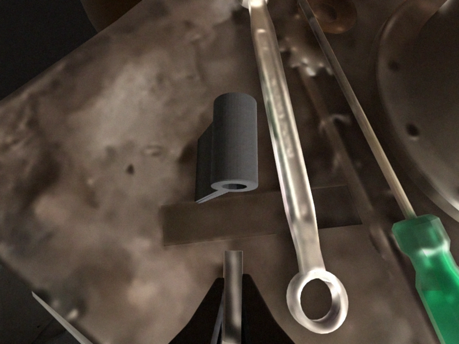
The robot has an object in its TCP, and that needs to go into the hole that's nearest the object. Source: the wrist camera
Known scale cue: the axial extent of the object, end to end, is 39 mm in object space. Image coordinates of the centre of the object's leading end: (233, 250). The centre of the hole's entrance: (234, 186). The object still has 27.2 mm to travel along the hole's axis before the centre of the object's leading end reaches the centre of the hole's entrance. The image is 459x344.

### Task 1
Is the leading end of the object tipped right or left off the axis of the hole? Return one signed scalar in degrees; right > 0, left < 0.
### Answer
-0.1
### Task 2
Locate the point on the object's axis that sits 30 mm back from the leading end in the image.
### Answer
(232, 331)
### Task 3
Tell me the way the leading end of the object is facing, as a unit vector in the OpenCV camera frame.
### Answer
[0.01, -0.96, 0.26]
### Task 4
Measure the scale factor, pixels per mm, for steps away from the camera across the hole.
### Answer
0.5
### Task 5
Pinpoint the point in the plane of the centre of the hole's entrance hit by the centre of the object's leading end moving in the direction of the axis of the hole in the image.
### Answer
(233, 187)
